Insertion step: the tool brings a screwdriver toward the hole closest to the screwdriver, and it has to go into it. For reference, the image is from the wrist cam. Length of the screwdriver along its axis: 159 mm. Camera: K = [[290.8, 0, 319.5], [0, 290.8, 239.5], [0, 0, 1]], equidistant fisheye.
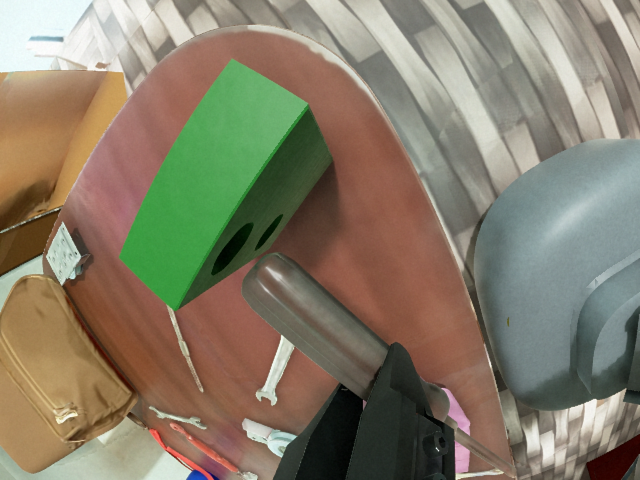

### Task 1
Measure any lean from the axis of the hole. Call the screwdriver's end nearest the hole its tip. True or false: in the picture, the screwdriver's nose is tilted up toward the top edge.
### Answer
True

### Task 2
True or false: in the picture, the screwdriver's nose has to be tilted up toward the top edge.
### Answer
False

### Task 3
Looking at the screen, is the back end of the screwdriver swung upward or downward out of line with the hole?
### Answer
downward
